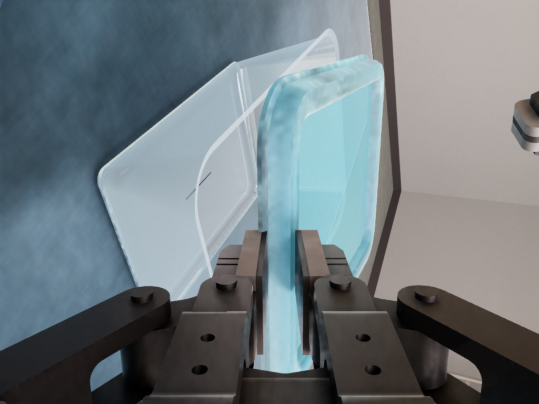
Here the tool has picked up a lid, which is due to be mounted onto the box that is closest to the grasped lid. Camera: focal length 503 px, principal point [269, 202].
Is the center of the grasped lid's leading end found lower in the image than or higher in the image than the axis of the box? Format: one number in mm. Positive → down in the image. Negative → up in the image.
-2
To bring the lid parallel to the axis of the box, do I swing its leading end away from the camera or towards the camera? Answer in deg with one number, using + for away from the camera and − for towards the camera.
1
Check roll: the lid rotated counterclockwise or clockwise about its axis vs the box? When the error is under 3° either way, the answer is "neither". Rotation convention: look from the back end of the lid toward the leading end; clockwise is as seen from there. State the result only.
clockwise
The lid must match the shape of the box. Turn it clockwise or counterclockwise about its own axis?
counterclockwise
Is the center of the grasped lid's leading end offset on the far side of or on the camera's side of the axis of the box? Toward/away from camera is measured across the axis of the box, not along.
far side
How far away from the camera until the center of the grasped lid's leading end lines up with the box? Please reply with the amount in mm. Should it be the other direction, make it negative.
-9
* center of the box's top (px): [295, 197]
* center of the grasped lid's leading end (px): [327, 197]
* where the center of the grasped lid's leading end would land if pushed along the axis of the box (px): [303, 194]
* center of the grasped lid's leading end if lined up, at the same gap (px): [320, 200]
